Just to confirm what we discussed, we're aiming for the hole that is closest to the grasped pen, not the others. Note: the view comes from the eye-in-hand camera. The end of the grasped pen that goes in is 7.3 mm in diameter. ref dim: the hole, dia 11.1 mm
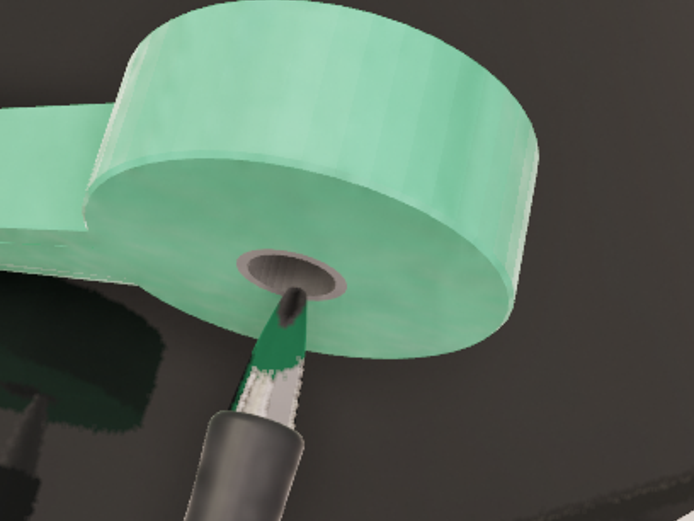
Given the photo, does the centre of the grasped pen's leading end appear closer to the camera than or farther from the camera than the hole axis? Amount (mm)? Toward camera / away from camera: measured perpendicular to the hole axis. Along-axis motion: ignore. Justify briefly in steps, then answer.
Leading end at [297, 290], hole at [291, 276]
Gap along the axis ≈ 0.3 mm
Pushed straight in, it lands at [297, 288]
Its miss has a component of 10.6 px farther from the camera
Scale that way ≈ 3.16 px/mm
Offset = 10.6 / 3.16 = 3.4 mm
Answer: farther, 3.4 mm
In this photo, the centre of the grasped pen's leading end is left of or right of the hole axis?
right
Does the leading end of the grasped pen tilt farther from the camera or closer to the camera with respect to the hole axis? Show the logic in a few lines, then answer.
If it were straight, the grasped pen would be seen about 68° from end-on
It's seen about 69° from end-on
Its tail end leans 69 - 68 = 1° farther from the camera, so its leading end points closer to the camera
Answer: closer
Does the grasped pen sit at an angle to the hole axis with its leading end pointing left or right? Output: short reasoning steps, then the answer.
Leading end at [297, 290]
20 mm back along its center line: [254, 441]
If it were straight, that would be at [259, 442]
The difference has a component of 5.1 px left
At about 8.36 px/mm, that's 5.1 / 8.36 = 0.6 mm
Its tail end leans asin(0.6 / 20) = 2° that way, so its leading end points right
Answer: right
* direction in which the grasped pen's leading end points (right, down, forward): [0.27, -0.93, 0.26]
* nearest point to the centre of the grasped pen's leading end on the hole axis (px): [290, 278]
